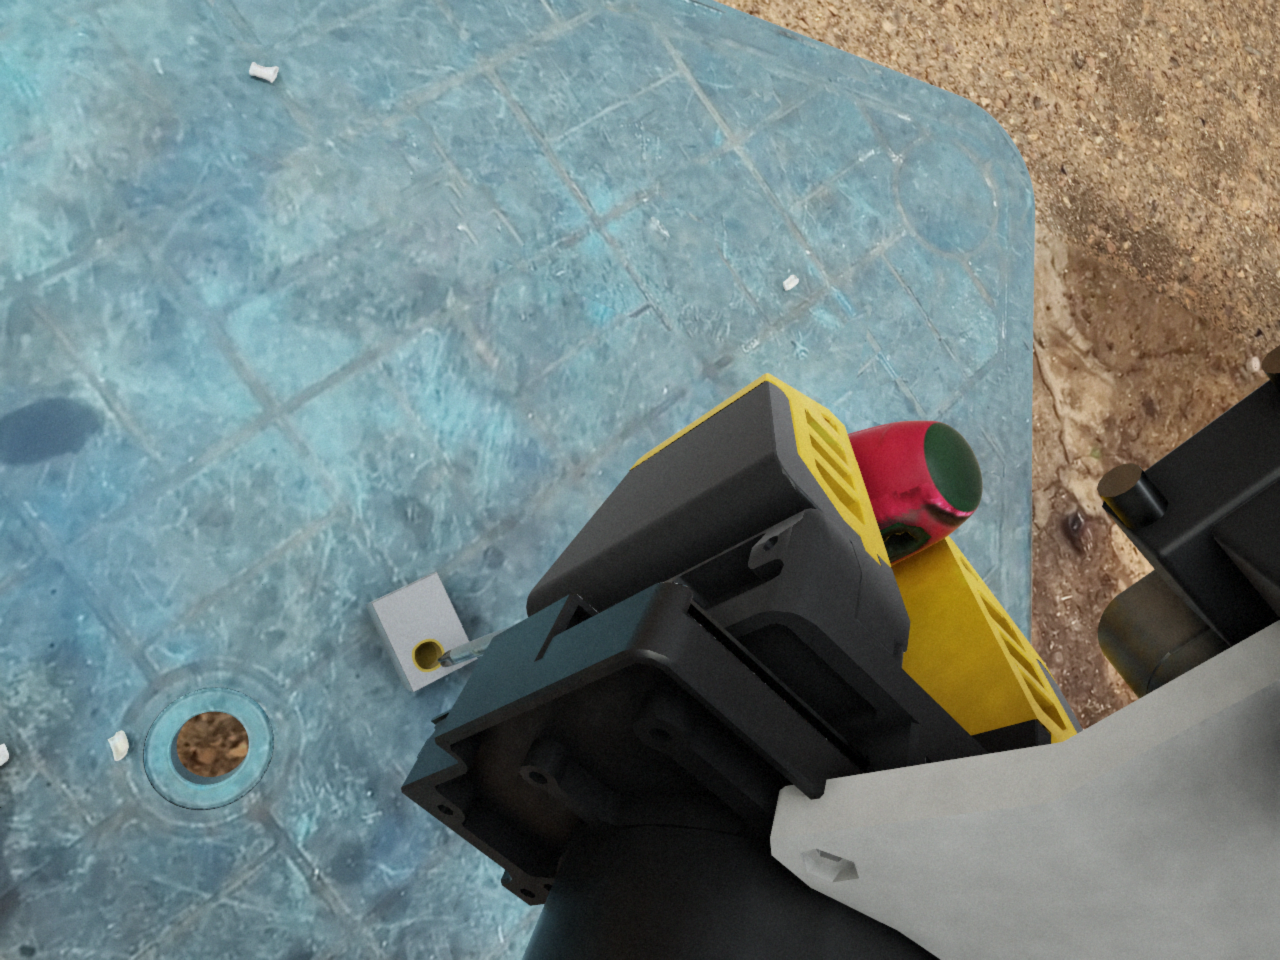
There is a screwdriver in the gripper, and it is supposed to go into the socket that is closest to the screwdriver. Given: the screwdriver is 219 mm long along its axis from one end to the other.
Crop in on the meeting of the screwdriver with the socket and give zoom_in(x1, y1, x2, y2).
zoom_in(370, 610, 470, 710)
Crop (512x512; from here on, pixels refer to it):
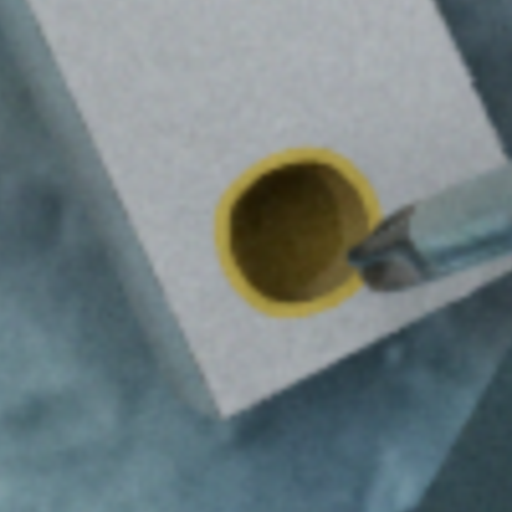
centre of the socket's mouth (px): (299,232)
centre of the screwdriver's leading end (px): (362,264)
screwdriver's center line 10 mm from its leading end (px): (425,240)
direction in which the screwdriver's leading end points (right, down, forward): [-0.61, 0.32, 0.73]

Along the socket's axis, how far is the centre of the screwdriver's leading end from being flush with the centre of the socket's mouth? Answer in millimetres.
Hard to tell when looking along the axis: roughly 0 to 27 mm. A side view would settle it.
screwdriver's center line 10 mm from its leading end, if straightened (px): (384,269)

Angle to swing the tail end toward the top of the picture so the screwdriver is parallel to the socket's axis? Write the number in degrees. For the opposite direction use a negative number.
-11

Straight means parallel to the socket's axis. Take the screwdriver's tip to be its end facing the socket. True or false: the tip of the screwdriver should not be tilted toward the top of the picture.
False

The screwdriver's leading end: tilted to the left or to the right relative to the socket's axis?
left

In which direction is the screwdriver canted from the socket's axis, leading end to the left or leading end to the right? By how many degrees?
left, 17°

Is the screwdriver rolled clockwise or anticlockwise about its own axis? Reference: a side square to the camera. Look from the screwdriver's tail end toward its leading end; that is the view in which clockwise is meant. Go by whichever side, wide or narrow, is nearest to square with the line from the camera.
anticlockwise

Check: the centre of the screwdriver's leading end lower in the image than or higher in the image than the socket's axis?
lower
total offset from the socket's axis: 3.1 mm
